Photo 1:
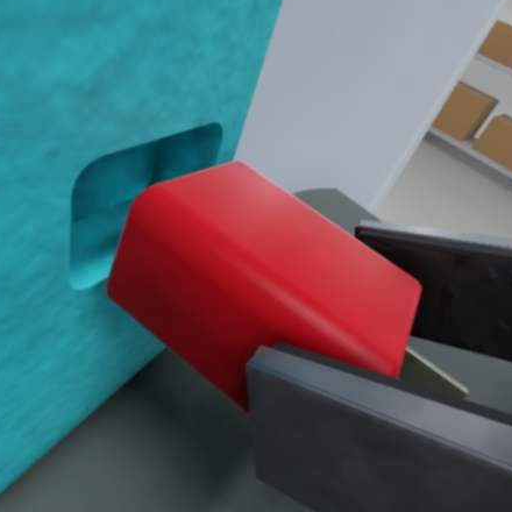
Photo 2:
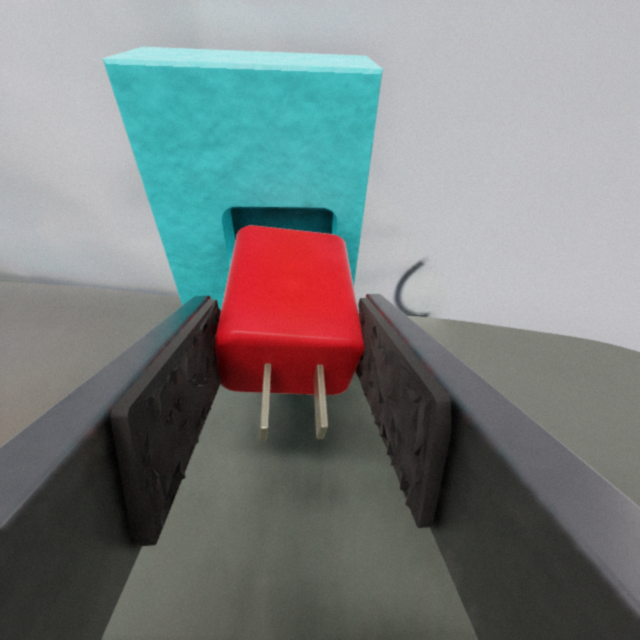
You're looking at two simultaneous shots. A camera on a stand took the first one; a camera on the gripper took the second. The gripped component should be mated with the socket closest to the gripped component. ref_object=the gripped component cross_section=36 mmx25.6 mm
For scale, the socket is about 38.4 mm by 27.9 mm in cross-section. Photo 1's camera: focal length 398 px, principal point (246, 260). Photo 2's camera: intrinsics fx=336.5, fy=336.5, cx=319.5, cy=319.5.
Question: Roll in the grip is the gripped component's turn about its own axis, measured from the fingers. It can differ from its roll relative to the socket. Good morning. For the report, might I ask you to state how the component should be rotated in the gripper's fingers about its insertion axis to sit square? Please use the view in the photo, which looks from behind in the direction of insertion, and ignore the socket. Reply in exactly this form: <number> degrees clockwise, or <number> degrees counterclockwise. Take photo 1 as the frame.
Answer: 7 degrees counterclockwise
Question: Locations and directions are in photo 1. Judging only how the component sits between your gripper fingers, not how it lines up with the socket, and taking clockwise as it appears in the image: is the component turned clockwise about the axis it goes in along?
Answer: Yes
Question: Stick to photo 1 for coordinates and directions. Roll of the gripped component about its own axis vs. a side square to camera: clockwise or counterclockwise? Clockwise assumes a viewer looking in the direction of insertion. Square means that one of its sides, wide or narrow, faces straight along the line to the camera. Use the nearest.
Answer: Counterclockwise
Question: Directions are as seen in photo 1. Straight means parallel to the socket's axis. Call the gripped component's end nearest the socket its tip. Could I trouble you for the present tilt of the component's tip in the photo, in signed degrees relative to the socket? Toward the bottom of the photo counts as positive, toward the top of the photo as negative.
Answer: -2°
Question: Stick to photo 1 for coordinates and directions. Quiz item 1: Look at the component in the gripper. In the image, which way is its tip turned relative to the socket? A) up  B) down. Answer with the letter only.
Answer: A
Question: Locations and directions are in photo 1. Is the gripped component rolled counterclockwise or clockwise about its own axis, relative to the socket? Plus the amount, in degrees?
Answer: 7° clockwise
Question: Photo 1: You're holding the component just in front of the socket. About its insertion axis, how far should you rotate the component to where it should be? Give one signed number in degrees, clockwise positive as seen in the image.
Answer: -7°
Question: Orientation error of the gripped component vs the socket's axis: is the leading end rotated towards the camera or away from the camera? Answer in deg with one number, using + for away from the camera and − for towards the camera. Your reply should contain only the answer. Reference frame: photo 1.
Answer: -3
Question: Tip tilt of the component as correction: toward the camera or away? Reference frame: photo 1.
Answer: As correction, the tip should be tilted 3° away from the camera.
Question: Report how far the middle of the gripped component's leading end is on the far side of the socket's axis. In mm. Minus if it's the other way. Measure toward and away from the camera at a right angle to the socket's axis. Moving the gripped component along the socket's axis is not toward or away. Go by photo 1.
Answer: 4.4
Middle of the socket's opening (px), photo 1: (154, 202)
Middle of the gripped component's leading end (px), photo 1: (177, 220)
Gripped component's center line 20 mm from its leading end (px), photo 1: (255, 279)
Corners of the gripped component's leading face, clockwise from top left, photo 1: (129, 186), (244, 154), (204, 240), (96, 301)
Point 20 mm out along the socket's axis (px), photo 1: (236, 258)
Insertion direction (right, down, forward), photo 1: [-0.80, -0.54, 0.25]
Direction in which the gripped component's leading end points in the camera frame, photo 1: [-0.79, -0.59, 0.20]
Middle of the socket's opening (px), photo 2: (281, 245)
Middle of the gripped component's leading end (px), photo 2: (290, 259)
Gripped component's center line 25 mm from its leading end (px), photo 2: (289, 310)
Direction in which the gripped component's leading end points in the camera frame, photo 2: [-0.05, -0.73, 0.68]
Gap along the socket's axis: 4.1 mm
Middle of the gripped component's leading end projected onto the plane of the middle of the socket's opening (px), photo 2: (290, 253)
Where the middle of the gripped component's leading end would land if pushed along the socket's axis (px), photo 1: (162, 210)
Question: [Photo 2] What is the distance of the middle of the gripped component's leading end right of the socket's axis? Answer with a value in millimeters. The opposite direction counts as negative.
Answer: 3.3
